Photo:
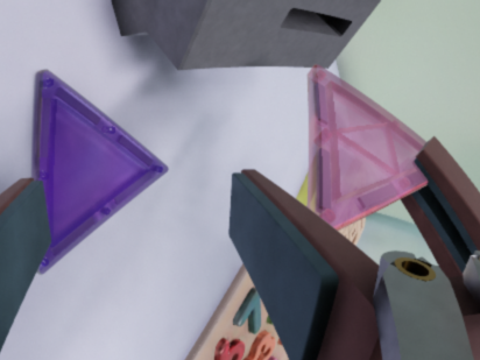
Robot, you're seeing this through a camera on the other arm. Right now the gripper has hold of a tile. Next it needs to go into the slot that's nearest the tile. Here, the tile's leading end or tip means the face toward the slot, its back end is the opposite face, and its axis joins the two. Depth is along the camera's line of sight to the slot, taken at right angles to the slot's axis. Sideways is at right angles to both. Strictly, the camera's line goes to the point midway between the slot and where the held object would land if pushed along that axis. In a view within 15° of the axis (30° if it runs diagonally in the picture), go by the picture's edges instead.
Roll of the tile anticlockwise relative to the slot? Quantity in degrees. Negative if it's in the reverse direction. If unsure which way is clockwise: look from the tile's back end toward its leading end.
-1
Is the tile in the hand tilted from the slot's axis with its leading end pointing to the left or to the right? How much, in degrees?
1 degree left
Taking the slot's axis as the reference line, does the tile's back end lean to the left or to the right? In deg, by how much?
1 degree right
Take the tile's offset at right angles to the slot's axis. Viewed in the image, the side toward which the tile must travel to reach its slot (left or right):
Right
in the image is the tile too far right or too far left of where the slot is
too far left
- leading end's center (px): (311, 69)
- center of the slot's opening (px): (319, 23)
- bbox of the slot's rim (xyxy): [279, 7, 352, 36]
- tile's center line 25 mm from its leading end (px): (357, 123)
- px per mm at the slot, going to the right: 2.4
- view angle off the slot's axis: 60 degrees
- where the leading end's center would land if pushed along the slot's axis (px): (283, 38)
